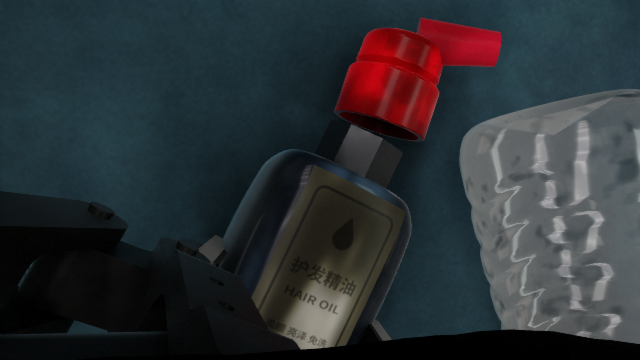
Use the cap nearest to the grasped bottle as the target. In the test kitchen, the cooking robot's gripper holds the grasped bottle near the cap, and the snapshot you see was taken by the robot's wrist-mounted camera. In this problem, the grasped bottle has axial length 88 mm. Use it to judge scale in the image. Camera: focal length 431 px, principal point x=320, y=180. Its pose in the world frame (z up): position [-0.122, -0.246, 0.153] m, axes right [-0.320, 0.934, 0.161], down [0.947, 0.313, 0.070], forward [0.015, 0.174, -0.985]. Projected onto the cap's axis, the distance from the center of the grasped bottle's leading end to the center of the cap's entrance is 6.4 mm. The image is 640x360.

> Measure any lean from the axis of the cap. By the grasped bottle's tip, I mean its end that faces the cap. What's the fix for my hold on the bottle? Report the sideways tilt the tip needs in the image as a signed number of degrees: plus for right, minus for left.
-7°
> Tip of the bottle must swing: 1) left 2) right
1
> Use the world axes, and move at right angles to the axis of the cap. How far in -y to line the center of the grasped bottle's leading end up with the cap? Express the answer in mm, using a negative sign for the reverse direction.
-4.5
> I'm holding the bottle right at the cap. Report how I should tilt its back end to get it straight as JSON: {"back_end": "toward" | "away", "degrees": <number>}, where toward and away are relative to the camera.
{"back_end": "away", "degrees": 3}
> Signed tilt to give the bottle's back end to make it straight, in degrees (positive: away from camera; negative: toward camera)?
+3°
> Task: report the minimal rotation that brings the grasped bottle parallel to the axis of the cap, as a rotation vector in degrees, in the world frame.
[0, 1, 8]
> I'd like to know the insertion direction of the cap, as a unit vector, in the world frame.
[-1.00, 0.00, -0.02]
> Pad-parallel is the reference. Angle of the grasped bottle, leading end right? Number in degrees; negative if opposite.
-3
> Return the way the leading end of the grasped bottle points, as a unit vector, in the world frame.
[-0.99, 0.13, -0.04]
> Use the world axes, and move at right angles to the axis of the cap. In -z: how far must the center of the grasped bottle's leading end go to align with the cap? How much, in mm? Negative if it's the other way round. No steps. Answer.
7.9
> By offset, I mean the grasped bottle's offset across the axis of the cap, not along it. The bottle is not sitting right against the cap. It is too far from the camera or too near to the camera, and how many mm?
Too near to the camera, by 8.7 mm.
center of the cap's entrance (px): x=378, y=126
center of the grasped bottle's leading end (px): x=366, y=139
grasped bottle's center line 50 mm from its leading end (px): x=297, y=282
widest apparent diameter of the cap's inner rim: 83 px
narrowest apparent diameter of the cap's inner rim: 13 px
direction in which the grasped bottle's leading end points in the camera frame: [0.44, -0.90, 0.05]
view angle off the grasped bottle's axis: 80°
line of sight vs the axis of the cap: 81°
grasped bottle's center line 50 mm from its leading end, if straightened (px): x=316, y=288
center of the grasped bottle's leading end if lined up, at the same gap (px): x=372, y=144
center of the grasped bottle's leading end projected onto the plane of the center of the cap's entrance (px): x=372, y=120
